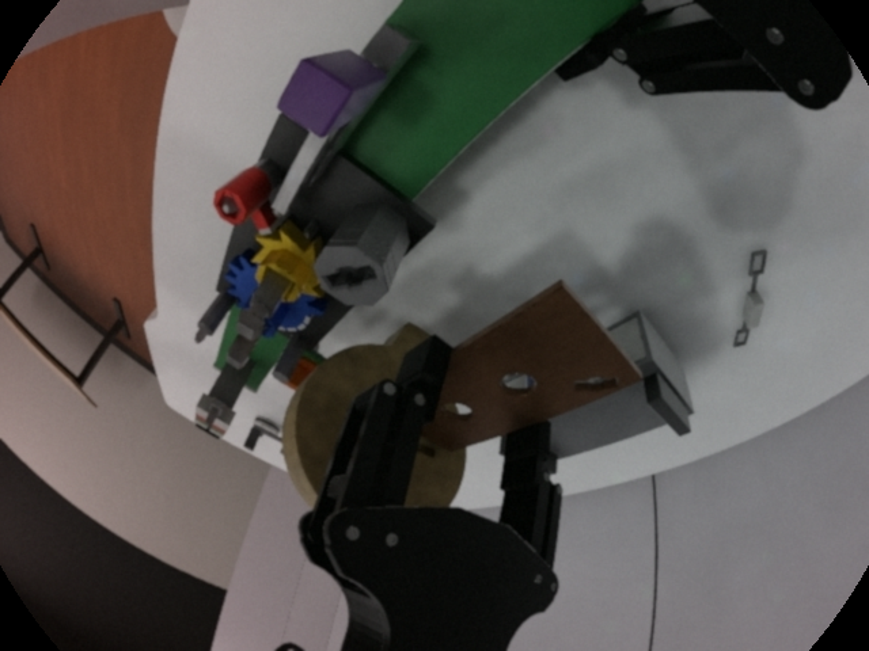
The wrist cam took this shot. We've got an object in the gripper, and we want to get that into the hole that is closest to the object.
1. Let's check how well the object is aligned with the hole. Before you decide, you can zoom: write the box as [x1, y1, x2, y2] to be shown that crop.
[260, 200, 710, 650]
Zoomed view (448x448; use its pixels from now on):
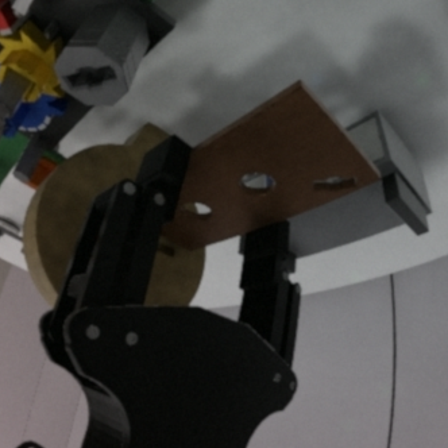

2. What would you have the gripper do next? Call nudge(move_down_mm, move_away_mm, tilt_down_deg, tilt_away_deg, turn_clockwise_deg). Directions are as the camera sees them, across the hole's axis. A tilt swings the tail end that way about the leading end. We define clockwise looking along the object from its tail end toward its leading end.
nudge(0.4, -7.6, 1, -1, -4)
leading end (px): (152, 227)
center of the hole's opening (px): (133, 234)
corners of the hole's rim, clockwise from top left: (88, 206), (175, 249), (173, 258), (85, 216)
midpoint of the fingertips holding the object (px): (223, 194)
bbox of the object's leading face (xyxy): [107, 197, 191, 252]
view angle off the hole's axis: 34°
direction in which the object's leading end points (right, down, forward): [-0.62, 0.45, 0.64]
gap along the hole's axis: 6.8 mm
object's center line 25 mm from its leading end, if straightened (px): (184, 214)
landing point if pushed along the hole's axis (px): (144, 229)
